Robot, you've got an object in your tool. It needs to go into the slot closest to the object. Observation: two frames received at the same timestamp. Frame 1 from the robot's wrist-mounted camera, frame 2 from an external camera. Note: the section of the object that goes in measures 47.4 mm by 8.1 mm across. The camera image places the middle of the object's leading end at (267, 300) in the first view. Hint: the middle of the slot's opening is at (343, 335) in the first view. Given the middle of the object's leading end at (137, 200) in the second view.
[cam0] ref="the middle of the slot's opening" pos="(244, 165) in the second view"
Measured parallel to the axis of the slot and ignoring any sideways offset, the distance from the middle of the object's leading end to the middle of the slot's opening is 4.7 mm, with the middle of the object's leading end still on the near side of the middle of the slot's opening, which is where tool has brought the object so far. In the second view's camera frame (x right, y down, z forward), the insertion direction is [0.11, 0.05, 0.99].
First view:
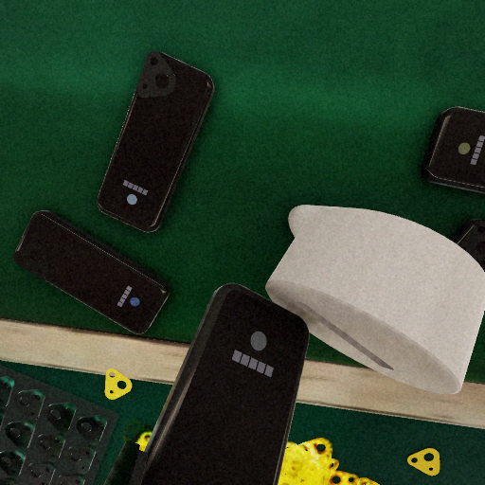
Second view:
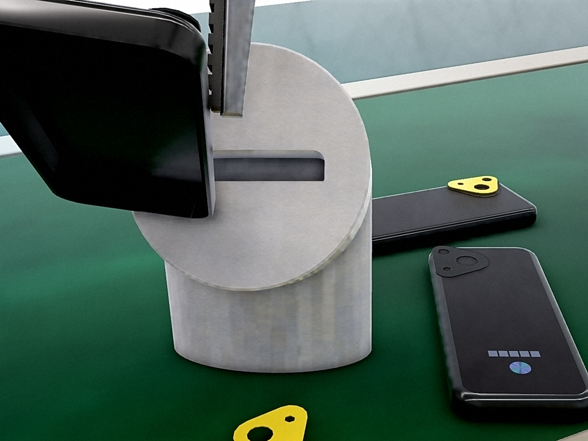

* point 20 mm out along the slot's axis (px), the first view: (321, 380)
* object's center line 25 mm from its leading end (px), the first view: (249, 358)
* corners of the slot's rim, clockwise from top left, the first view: (292, 301), (302, 301), (398, 371), (380, 366)
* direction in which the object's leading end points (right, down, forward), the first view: [0.34, -0.80, 0.49]
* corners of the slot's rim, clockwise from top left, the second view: (166, 150), (324, 149), (324, 181), (166, 181)
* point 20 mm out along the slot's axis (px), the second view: (232, 157)
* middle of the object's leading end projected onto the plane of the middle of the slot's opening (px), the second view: (142, 201)
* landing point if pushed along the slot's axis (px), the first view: (273, 292)

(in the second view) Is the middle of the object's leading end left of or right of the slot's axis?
left

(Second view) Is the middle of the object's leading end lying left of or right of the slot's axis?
left

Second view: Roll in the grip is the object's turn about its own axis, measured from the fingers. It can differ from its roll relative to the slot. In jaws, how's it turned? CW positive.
+6°

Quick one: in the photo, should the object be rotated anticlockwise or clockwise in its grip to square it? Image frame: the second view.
It should be rotated anticlockwise in its grip.

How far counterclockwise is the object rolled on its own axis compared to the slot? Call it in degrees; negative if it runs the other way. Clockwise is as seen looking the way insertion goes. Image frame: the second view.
-6

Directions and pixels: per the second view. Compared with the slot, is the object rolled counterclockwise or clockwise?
clockwise

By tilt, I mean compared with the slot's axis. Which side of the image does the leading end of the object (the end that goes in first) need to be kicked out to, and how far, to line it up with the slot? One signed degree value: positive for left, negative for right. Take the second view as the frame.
-11°

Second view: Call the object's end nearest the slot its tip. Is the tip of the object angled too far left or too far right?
Too far left

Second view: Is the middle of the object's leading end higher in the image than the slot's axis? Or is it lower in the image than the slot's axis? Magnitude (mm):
10.7 mm lower

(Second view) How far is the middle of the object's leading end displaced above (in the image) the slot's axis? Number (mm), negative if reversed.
-10.7

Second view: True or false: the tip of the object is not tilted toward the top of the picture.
True

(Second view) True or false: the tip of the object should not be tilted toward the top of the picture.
False
